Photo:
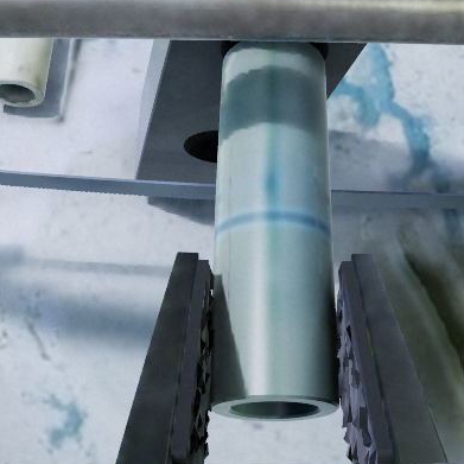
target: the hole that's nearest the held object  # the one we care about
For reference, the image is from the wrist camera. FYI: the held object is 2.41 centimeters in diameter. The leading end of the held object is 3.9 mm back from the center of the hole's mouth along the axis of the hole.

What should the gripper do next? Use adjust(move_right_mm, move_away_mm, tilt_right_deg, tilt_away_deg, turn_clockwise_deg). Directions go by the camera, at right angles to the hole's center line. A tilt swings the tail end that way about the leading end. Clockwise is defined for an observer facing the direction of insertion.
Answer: adjust(0.1, -0.1, 0, 8, 0)
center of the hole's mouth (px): [274, 51]
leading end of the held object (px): [273, 65]
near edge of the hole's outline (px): [274, 21]
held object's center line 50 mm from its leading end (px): [273, 264]
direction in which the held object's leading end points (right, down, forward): [-0.03, -0.81, 0.59]
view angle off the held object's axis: 53°
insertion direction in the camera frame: [-0.03, -0.88, 0.48]
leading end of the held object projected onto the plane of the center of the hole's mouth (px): [274, 51]
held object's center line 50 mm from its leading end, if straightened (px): [273, 274]
